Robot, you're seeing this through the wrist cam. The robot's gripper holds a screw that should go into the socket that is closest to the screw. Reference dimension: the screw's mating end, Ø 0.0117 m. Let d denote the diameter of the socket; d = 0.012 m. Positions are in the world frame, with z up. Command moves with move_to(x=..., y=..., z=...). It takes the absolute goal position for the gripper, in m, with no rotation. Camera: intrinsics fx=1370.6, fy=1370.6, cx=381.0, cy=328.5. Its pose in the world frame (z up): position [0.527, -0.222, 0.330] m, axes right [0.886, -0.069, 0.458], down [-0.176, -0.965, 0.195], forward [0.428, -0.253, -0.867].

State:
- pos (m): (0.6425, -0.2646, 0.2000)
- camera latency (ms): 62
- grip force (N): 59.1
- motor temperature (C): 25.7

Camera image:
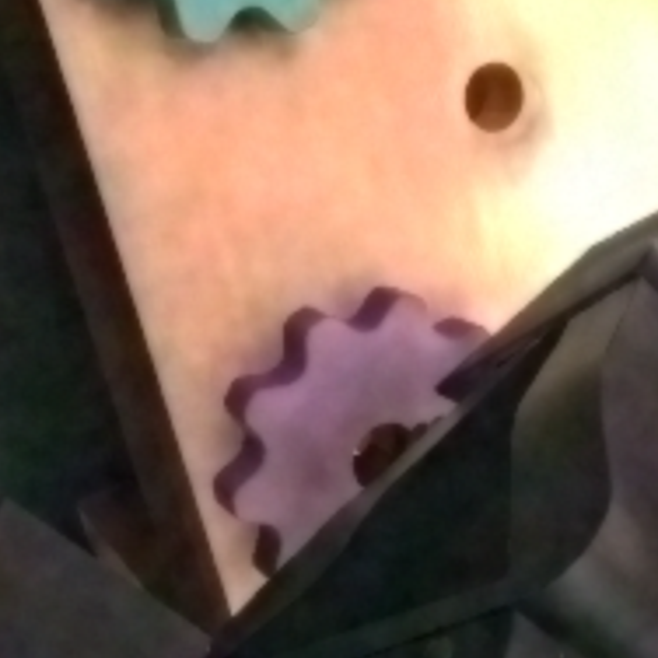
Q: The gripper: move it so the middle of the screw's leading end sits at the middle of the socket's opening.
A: move_to(x=0.6417, y=-0.2684, z=0.1877)

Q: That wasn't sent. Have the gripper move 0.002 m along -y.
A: move_to(x=0.6425, y=-0.2666, z=0.2000)
